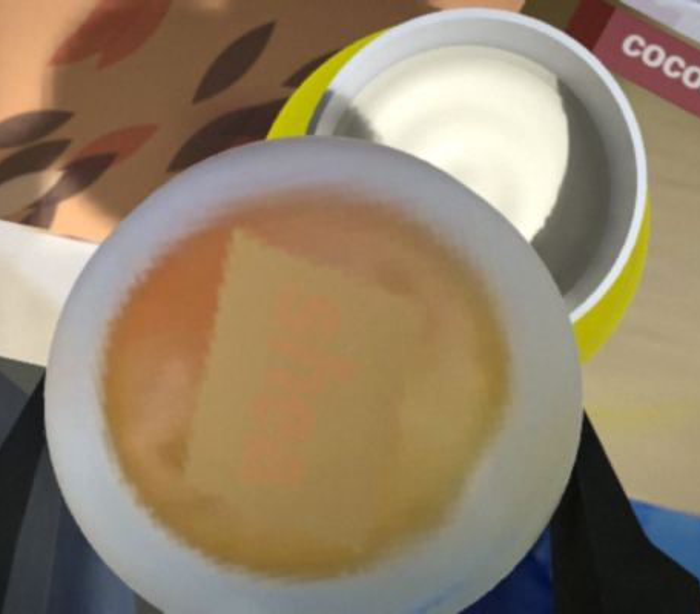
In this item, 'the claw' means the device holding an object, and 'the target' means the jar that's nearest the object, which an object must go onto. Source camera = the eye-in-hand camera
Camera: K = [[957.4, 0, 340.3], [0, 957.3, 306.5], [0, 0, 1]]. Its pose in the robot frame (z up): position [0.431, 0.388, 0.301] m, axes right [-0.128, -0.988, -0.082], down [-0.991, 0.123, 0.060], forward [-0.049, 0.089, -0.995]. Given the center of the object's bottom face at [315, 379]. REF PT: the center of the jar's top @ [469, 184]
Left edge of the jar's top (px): [296, 185]
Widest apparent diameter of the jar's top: 352 px
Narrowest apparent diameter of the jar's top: 343 px
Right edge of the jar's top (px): [648, 183]
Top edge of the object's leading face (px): [315, 134]
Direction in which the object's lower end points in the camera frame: [-0.04, -0.25, 0.97]
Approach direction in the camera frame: [0.08, -0.06, 0.99]
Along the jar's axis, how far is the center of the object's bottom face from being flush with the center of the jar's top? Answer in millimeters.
Hard to tell from nearly end-on: roughly 29 to 48 mm. A look from the side would help.
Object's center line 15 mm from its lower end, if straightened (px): [302, 395]
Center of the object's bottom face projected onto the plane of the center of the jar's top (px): [337, 351]
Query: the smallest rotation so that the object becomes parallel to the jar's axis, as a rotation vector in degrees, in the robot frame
[-6, 12, 0]
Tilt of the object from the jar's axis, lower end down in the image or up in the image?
Up
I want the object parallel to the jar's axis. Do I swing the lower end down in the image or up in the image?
Down
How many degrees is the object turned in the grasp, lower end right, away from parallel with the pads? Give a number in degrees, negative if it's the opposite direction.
0
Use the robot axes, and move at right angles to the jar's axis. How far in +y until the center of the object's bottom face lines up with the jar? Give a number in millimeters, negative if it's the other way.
-27.3
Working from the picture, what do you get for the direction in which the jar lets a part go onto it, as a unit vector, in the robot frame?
[0.00, 0.00, -1.00]
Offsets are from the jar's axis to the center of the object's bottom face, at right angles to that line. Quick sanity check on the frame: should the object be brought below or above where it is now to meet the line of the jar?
Above
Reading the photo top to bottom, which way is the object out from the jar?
Toward the bottom
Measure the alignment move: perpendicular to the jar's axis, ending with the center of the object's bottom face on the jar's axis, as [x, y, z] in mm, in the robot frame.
[26.9, -27.3, 0.0]
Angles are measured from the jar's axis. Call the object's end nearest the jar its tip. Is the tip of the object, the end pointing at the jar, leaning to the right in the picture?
No
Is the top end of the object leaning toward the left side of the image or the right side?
Right side
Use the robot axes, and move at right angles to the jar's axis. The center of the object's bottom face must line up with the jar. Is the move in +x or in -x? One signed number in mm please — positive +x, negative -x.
26.9
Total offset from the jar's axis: 38.3 mm
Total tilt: 13°
